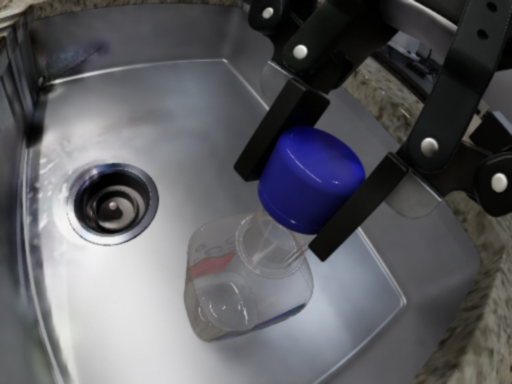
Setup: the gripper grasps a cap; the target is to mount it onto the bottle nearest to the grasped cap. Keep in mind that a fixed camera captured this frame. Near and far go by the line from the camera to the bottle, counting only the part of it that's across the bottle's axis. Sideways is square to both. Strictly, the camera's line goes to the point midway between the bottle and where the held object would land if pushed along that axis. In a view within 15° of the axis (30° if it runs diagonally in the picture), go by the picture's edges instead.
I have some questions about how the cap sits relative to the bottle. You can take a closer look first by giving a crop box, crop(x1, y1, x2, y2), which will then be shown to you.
crop(180, 140, 360, 320)
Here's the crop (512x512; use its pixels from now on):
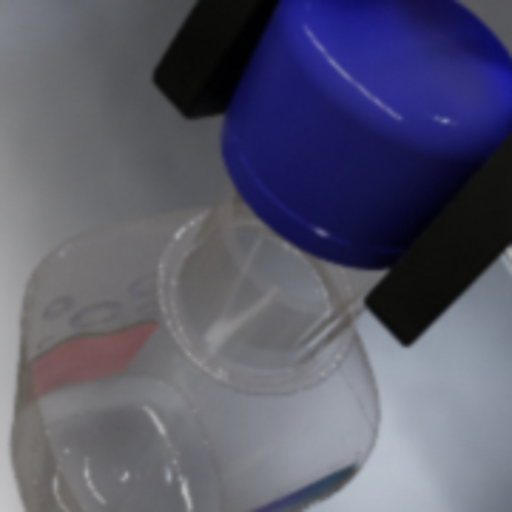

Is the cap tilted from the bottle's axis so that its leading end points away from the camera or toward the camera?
toward

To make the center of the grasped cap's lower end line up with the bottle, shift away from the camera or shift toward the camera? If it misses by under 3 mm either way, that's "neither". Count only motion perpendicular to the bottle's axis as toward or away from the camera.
toward

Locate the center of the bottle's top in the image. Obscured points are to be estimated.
(312, 225)

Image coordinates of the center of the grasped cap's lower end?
(337, 166)

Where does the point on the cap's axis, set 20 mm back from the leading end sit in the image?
(412, 48)

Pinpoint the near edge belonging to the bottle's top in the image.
(262, 293)

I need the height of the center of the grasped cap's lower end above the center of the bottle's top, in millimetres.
6.8 mm

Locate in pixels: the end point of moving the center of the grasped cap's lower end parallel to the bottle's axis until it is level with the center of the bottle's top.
(317, 195)
